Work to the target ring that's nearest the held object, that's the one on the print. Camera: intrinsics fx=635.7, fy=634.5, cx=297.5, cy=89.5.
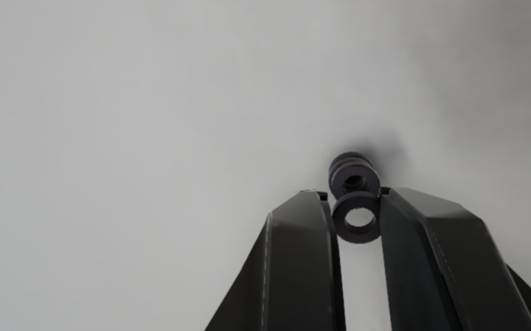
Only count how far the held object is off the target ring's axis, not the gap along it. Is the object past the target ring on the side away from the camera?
No
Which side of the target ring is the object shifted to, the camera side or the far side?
The camera side, 2.5 mm.
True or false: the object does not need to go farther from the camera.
False
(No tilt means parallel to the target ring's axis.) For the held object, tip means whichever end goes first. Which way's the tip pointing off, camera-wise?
Toward the camera.
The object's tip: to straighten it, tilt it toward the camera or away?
Away, by 5°.
